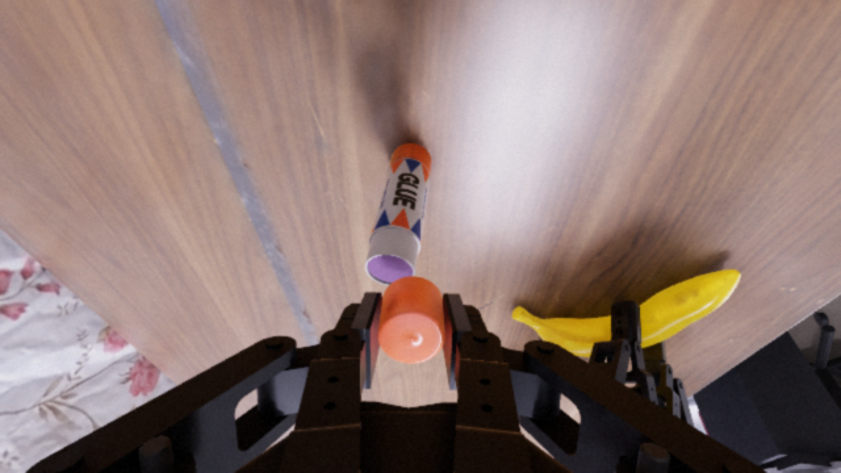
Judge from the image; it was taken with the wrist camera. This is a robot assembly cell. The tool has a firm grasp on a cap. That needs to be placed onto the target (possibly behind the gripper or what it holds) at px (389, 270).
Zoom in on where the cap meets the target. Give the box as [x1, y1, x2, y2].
[310, 210, 510, 410]
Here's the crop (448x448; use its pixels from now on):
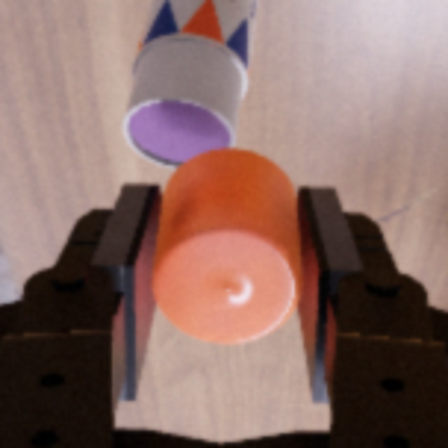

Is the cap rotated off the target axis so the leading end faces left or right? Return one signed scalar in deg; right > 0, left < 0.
-2

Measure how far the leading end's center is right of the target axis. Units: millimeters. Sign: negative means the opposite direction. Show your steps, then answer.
Leading end at x=229, y=206, target at x=178, y=136
Gap along the axis ≈ 18.1 mm
Pushed straight on, it lands at x=239, y=136
Its miss has a component of 59.6 px right
Scale that way ≈ 4.61 px/mm
Offset = 59.6 / 4.61 = 12.9 mm
So: +12.9

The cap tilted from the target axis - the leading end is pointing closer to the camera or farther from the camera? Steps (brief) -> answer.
If it were straight, the cap would be seen about 56° from end-on
It's seen about 34° from end-on
Its back end leans 56 - 34 = 22° closer to the camera, so its leading end points farther from the camera
So: Farther

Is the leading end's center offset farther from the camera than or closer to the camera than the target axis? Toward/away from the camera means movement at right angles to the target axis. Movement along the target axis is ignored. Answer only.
Closer

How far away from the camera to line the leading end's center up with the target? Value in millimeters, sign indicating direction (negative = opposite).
+3.4
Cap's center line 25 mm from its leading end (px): x=226, y=289
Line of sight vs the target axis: 52°
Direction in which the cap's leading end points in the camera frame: [0.00, -0.41, 0.91]
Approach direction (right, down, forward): [0.10, -0.71, 0.69]
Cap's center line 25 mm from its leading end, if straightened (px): x=214, y=323
